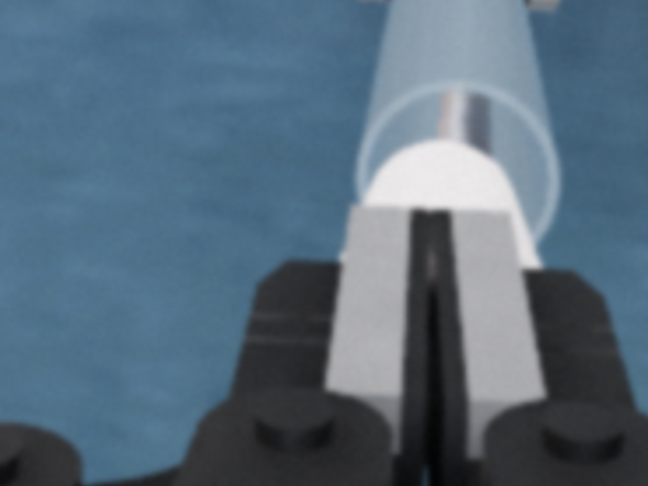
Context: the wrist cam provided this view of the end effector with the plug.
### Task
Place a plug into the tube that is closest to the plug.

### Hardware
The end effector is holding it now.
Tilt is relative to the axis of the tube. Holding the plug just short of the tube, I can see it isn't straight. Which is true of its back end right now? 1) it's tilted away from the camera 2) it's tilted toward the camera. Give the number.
1
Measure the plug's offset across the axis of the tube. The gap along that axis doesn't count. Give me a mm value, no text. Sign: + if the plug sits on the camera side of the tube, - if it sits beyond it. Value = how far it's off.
-1.6
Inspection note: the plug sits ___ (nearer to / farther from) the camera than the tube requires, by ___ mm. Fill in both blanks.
Farther from, 1.6 mm
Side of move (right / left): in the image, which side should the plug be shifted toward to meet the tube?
Right
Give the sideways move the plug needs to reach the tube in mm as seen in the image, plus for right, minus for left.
+1.7 mm
